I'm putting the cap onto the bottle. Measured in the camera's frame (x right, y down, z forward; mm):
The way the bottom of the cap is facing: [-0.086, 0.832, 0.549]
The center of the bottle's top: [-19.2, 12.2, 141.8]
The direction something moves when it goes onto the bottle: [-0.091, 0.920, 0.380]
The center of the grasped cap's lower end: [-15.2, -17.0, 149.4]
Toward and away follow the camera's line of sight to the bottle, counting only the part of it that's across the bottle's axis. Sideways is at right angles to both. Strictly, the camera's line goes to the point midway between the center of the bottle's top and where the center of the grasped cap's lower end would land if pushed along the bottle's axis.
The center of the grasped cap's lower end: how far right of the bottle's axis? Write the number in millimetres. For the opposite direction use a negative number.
3.5

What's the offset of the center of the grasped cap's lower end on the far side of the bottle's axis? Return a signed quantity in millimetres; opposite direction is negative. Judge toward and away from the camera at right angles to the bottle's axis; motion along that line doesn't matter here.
18.0

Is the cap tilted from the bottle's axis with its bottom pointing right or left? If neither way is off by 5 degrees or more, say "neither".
neither

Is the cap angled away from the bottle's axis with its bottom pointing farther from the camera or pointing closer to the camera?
Farther
